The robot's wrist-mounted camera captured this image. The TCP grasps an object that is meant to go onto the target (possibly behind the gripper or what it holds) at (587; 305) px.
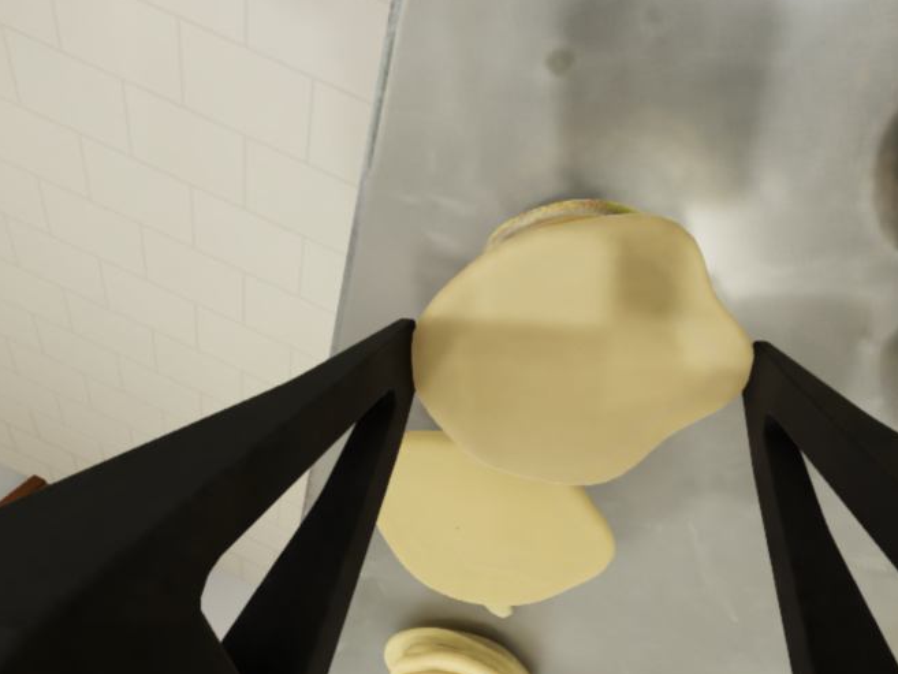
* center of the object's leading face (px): (590, 340)
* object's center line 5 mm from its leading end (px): (590, 356)
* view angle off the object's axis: 40°
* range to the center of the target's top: 12.3 cm
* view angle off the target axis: 38°
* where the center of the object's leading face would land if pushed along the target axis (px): (599, 314)
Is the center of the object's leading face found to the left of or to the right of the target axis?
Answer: right
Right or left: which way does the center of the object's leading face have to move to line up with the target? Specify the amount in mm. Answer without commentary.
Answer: 3.3 mm left
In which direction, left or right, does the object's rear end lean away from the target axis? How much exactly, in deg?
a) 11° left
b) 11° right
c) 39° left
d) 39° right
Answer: b
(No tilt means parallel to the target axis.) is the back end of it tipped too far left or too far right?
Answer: right
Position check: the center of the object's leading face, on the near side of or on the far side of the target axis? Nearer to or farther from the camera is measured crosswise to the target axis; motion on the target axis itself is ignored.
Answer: far side
